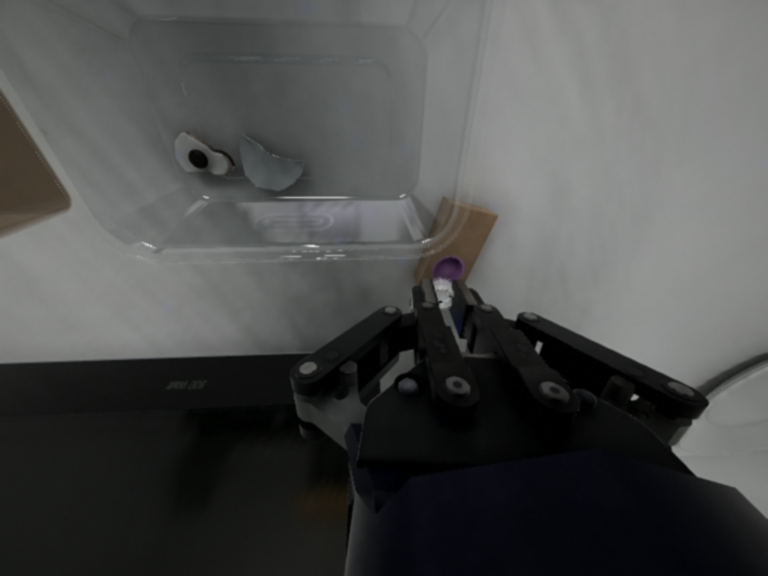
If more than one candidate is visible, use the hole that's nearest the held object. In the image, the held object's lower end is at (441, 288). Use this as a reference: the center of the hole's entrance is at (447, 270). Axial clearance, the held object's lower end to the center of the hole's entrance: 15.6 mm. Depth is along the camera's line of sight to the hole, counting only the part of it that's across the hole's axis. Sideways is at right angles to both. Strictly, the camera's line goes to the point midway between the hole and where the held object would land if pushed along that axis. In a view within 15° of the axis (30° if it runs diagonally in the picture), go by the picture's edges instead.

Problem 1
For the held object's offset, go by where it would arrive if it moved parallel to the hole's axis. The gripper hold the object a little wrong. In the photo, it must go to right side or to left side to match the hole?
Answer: Right side
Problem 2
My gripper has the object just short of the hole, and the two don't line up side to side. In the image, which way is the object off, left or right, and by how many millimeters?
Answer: Left, 10 mm
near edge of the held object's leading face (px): (435, 277)
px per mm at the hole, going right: 1.4
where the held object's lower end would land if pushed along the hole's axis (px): (435, 277)
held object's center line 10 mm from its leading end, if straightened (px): (445, 296)
